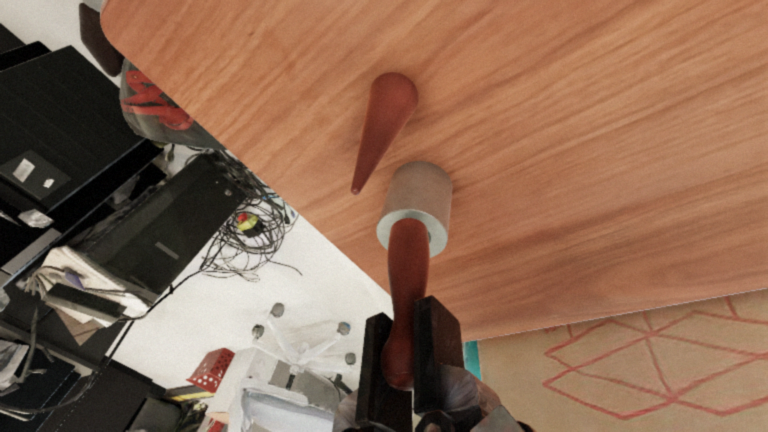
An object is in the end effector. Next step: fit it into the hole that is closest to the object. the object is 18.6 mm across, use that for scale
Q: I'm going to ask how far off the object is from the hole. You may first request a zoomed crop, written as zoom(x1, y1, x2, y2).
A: zoom(300, 120, 560, 380)
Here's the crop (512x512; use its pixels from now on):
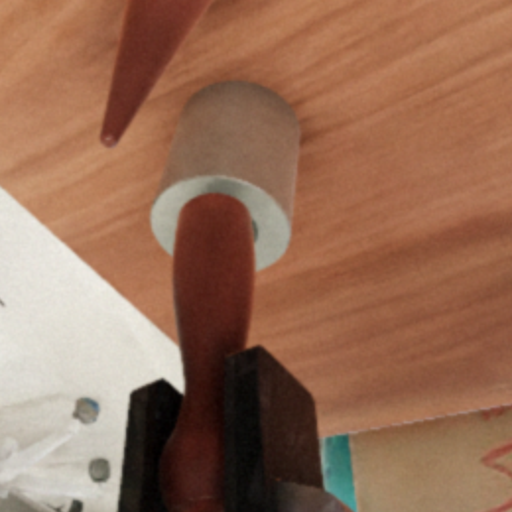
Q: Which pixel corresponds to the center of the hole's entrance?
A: (218, 229)
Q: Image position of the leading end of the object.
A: (214, 219)
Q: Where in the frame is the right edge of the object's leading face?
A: (251, 223)
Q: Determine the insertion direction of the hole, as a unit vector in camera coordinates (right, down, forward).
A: [0.20, -0.67, 0.71]
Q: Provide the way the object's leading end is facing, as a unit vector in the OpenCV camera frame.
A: [0.06, -0.66, 0.75]
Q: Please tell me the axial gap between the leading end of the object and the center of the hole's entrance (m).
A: 0.008 m
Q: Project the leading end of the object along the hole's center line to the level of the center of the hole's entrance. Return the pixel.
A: (219, 197)
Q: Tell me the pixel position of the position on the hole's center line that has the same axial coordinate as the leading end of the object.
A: (214, 251)
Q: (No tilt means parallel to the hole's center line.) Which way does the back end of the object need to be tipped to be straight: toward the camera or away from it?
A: The back end needs to be tipped away from the camera.
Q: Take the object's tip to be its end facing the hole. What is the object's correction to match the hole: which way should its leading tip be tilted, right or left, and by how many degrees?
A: Right, 7.7 degrees
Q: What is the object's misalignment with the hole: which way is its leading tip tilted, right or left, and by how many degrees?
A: Left, 7.7 degrees
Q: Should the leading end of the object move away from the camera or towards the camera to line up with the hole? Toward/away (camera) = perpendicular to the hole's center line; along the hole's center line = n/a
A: away
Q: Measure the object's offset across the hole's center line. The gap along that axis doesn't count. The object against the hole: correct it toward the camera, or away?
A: away
